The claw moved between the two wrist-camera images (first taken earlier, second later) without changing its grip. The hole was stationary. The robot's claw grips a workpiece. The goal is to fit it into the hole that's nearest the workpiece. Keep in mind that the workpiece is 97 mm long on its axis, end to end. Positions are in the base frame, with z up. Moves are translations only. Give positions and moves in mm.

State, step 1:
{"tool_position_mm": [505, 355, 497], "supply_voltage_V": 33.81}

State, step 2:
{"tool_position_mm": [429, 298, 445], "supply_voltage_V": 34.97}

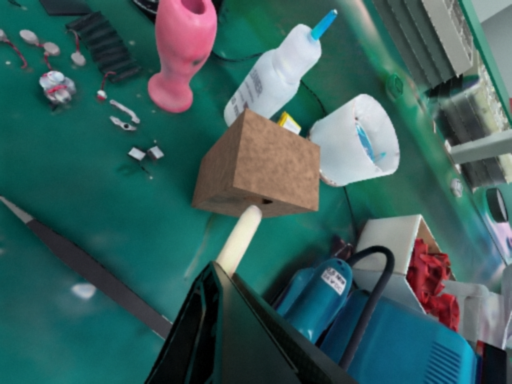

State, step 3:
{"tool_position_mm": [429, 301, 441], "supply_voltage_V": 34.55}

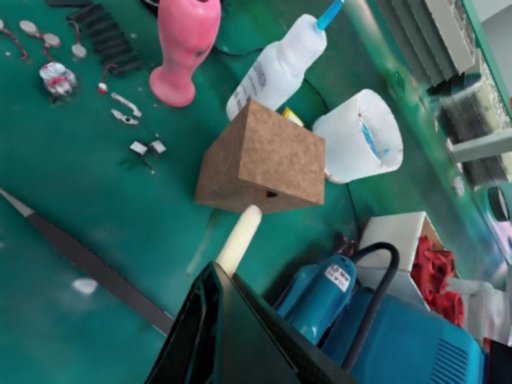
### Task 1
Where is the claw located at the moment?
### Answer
[429, 301, 441]
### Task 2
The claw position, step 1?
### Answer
[505, 355, 497]
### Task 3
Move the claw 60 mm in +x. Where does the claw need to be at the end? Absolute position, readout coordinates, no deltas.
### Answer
[489, 301, 441]
